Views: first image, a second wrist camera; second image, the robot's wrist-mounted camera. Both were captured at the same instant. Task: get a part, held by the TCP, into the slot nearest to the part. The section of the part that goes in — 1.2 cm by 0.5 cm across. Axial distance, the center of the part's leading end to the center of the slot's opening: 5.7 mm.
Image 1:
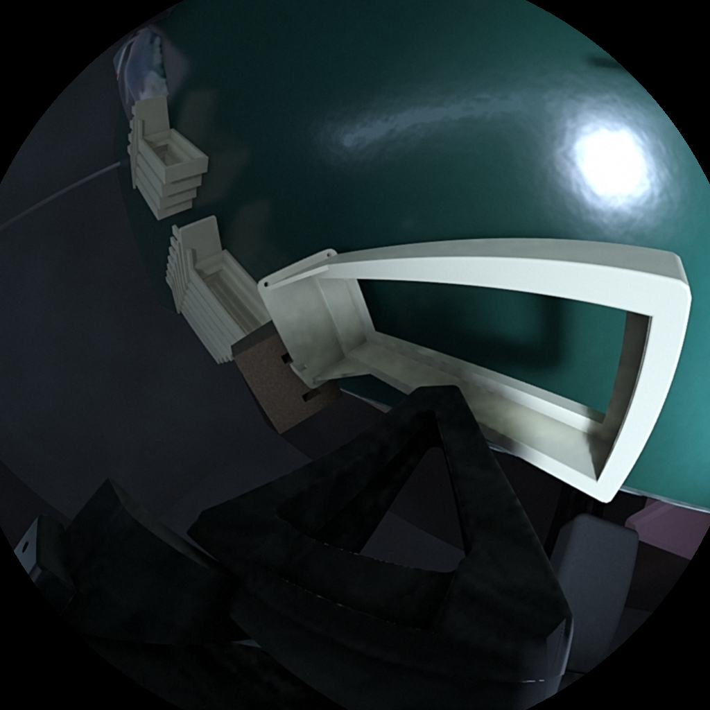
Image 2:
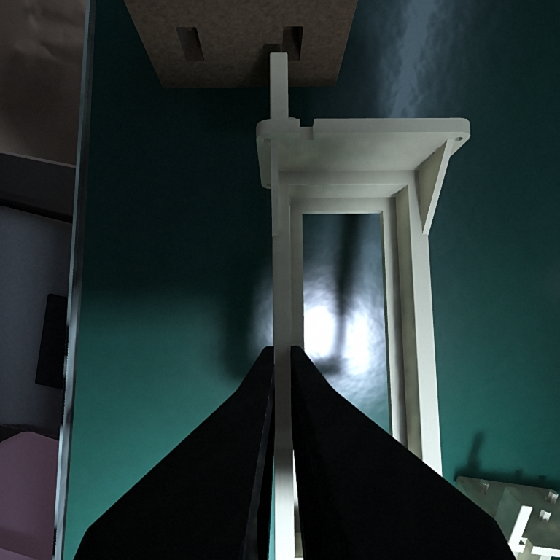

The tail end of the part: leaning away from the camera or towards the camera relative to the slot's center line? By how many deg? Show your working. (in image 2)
Leading end at (278, 66)
50 mm back along its center line: (280, 232)
If it were straight, that would be at (283, 231)
The difference has a component of 0.9 px away from the camera
At about 0.97 px/mm, that's 0.9 / 0.97 = 0.9 mm
Its tail end leans asin(0.9 / 50) = 1° that way, so its leading end points towards the camera
Final answer: 1° away

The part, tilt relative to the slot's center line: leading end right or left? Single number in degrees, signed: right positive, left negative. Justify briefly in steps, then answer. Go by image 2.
Leading end at (278, 66)
50 mm back along its center line: (280, 232)
If it were straight, that would be at (283, 231)
The difference has a component of 3.7 px left
At about 3.6 px/mm, that's 3.7 / 3.6 = 1.0 mm
Its tail end leans asin(1.0 / 50) = 1° that way, so its leading end points right
Final answer: 1

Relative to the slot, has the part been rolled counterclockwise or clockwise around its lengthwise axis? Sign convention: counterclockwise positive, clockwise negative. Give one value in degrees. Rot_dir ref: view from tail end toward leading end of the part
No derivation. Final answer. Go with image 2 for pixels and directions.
1

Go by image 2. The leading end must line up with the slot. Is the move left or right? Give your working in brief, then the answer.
Leading end at (278, 66), slot at (292, 44)
Gap along the axis ≈ 5.7 mm
Pushed straight in, it lands at (278, 49)
Its miss has a component of 14.1 px left
Scale that way ≈ 3.39 px/mm
Offset = 14.1 / 3.39 = 4.2 mm
Final answer: right

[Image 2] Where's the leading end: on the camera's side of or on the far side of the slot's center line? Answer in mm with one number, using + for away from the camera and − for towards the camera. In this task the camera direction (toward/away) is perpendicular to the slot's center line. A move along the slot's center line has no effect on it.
1.5

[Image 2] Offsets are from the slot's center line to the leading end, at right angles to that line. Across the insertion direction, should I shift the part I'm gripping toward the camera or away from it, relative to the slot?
I should shift it toward the camera.

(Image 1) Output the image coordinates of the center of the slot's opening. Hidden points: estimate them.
(292, 355)

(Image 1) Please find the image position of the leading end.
(300, 362)

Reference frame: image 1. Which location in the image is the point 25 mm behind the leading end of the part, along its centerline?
(315, 375)

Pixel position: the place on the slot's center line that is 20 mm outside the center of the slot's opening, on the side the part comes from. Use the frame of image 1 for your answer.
(301, 364)

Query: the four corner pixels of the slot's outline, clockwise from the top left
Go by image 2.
(283, 26), (303, 26), (299, 60), (281, 60)

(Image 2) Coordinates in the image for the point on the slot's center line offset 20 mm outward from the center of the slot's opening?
(294, 107)

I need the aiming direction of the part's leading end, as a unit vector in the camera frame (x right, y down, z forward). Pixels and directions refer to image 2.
[-0.01, -0.99, 0.12]

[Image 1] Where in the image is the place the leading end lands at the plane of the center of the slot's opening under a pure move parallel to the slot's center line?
(297, 359)

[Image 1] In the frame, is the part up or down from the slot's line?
It's down from the line in the frame.

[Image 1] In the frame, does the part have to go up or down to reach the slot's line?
It has to go up in the frame.
